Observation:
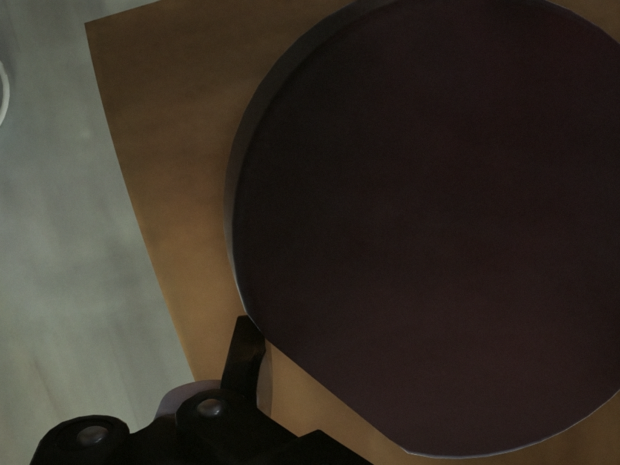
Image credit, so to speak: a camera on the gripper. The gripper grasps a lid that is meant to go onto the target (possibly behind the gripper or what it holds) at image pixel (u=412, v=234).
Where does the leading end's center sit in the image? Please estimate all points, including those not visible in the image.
(434, 221)

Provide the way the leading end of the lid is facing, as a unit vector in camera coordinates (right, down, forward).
[-0.03, -0.30, 0.95]

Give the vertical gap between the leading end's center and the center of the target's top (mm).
33 mm

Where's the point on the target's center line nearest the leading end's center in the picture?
(450, 265)

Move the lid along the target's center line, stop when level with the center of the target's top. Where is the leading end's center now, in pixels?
(398, 197)

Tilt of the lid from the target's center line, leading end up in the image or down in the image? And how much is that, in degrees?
up, 5 degrees

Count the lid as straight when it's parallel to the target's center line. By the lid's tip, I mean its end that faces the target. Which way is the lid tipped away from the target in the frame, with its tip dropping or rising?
rising

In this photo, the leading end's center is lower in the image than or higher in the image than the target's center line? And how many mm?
higher, 10 mm

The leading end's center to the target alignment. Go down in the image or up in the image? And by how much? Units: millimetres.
down, 10 mm
